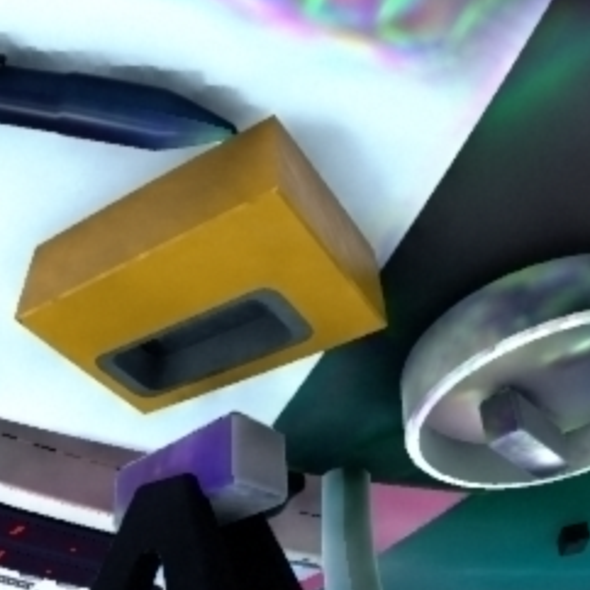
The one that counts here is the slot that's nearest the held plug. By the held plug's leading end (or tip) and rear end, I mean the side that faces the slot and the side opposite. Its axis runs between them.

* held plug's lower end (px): [195, 448]
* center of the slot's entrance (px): [199, 349]
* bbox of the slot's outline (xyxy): [106, 295, 298, 393]
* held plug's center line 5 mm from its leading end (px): [195, 470]
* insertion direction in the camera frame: [0.02, -0.70, 0.71]
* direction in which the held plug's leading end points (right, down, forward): [-0.03, -0.72, 0.69]
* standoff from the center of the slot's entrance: 19.2 mm
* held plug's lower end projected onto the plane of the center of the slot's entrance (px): [200, 372]
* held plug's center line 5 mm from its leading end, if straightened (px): [194, 470]
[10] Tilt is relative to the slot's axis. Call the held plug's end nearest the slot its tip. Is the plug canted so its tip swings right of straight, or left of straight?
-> Left
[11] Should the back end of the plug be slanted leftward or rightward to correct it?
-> It should be slanted leftward.
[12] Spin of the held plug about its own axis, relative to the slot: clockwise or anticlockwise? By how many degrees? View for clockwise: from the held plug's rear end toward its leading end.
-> anticlockwise, 11°
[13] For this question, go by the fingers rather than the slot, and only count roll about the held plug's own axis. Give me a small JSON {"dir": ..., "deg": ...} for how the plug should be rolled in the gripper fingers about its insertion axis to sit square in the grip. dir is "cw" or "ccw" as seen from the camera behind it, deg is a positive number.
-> {"dir": "cw", "deg": 7}
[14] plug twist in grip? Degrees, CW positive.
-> -7°
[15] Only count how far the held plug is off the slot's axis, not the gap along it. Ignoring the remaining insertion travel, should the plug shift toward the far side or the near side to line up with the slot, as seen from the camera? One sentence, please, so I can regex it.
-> It should shift toward the near side.
